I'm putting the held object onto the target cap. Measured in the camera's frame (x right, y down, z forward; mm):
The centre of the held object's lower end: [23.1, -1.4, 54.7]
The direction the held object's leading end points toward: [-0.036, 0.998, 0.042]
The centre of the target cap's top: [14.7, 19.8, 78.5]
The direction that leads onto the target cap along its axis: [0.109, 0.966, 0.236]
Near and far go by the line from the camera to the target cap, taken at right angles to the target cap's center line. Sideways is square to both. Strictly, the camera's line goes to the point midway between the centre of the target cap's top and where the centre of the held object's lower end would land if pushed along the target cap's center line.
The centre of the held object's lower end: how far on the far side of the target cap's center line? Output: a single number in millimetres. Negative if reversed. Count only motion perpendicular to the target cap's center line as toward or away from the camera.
-14.7
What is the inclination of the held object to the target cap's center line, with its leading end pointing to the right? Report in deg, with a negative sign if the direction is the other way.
-5.1
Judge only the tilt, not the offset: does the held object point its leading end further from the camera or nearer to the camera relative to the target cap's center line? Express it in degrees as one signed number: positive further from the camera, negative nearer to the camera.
-13.1
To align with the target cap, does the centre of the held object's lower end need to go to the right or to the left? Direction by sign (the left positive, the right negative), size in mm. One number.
15.3
